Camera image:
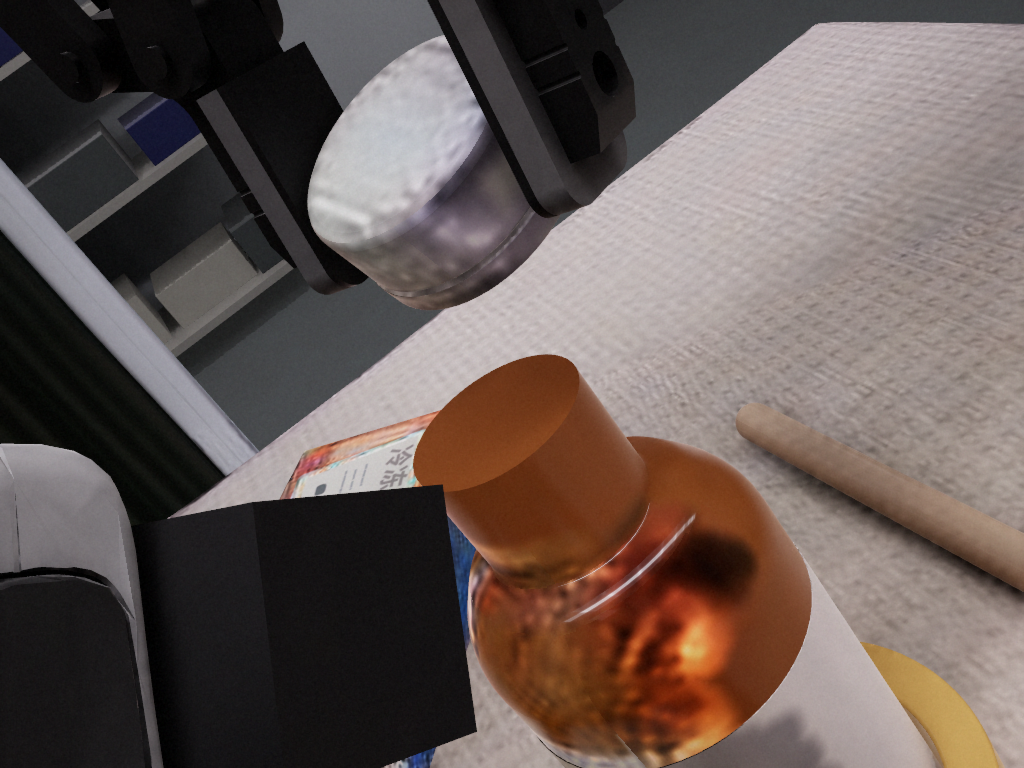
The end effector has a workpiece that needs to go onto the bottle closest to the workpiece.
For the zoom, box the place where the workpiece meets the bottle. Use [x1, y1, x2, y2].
[330, 10, 960, 640]
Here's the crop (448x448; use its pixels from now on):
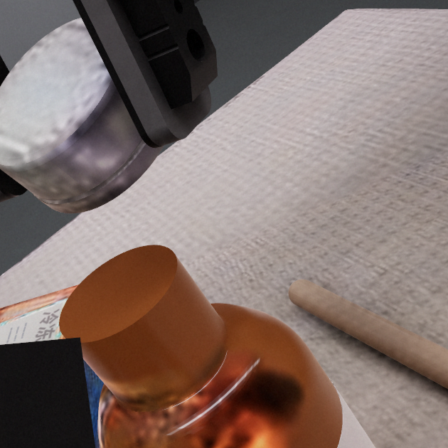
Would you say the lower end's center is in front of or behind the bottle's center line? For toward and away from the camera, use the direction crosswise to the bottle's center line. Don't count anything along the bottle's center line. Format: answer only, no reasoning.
behind
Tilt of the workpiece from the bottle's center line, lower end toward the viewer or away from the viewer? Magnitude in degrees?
15 degrees away
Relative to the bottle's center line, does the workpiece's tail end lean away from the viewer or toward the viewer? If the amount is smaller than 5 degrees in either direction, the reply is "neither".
toward
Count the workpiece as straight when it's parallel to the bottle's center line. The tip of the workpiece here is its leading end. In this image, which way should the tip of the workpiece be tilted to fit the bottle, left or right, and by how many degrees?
Left, 13 degrees
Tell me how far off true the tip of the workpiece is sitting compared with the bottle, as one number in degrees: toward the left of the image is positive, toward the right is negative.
-13°
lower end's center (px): (104,136)
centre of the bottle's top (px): (116,291)
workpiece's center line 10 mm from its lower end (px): (76,111)
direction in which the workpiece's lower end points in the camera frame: [0.60, 0.46, 0.65]
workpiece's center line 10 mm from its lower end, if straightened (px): (81,100)
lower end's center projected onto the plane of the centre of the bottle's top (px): (177,246)
